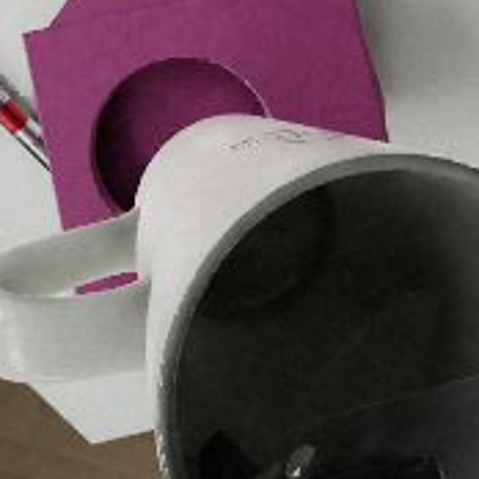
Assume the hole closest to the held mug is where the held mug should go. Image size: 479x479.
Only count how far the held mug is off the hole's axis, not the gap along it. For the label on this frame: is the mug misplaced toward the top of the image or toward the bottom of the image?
Bottom
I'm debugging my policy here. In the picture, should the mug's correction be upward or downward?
Upward
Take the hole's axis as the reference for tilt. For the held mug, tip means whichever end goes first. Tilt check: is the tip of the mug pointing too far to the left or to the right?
left
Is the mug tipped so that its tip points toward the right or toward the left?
Its tip points toward the left.
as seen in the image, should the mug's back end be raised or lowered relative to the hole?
it should be raised.
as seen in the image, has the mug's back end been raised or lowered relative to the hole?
it's been lowered.
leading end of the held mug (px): x=234, y=215
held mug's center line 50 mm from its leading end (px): x=274, y=259
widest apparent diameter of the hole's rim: 191 px
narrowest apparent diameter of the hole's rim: 187 px
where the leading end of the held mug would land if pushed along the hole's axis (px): x=229, y=199
